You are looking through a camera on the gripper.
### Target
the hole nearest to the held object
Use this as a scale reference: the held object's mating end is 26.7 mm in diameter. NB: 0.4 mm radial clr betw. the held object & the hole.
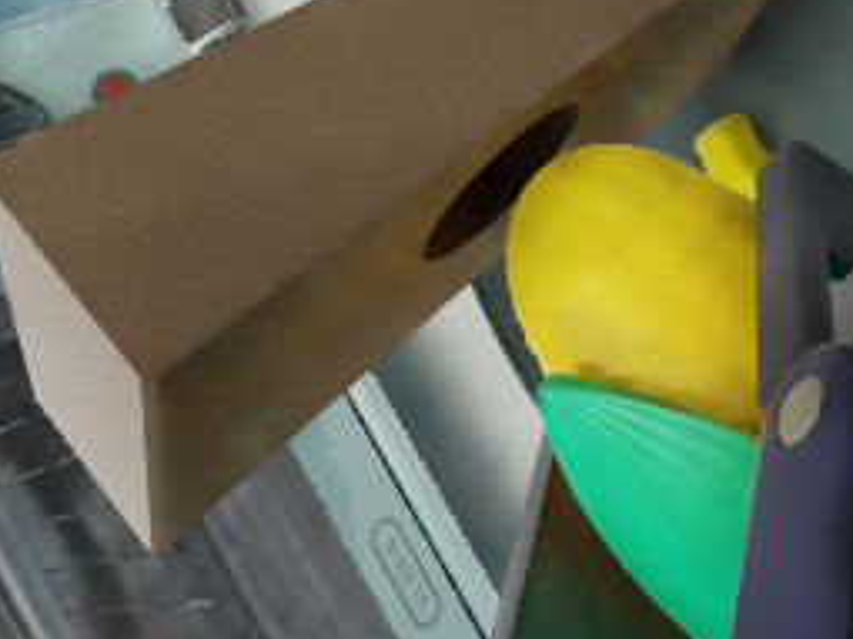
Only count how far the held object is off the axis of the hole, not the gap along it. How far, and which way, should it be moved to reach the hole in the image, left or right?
3.4 mm left

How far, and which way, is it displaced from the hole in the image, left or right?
3.4 mm right

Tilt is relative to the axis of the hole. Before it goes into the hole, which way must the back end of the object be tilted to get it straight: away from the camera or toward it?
The back end must be tilted 3° away from the camera.
